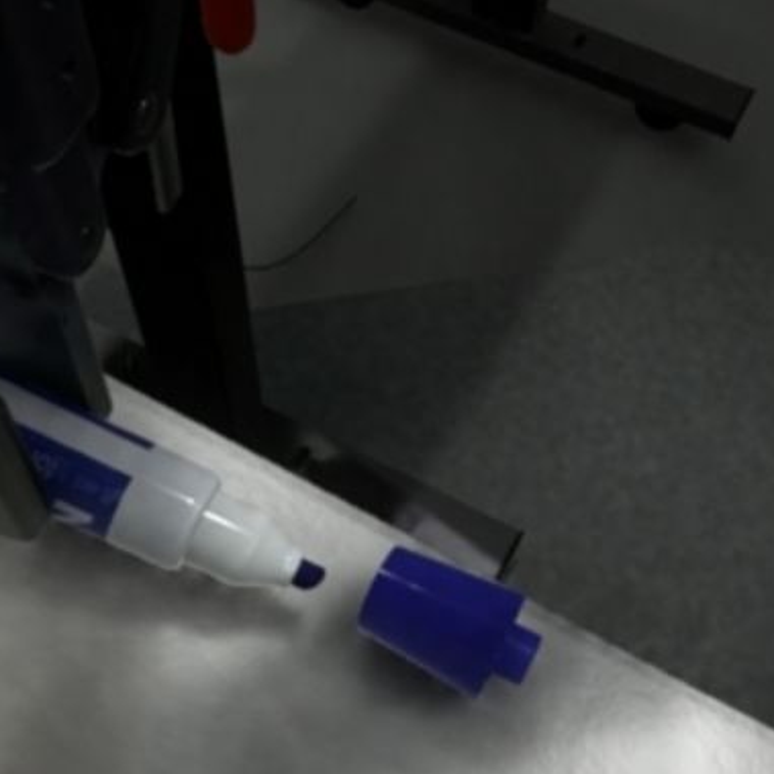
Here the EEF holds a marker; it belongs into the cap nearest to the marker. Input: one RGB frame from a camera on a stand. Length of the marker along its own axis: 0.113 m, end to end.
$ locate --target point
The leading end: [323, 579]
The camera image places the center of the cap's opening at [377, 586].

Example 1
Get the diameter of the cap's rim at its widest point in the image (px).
81 px
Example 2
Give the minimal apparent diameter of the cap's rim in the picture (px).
12 px
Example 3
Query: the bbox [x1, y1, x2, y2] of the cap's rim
[359, 550, 395, 623]
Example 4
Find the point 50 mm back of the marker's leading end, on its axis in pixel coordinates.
[38, 444]
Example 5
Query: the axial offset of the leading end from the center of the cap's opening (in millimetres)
8 mm
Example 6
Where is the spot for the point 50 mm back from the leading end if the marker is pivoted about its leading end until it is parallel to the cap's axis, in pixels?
[67, 453]
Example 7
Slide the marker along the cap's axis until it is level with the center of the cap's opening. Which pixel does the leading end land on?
[365, 600]
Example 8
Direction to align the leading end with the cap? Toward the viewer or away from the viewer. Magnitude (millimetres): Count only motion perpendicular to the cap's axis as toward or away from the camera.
Hard to tell from this view: somewhere between 4 mm away and 14 mm away. A closer look or another angle would help.
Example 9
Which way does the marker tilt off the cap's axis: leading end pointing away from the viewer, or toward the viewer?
Away
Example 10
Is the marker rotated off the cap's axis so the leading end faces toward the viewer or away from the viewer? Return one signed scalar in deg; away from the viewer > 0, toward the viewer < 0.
16
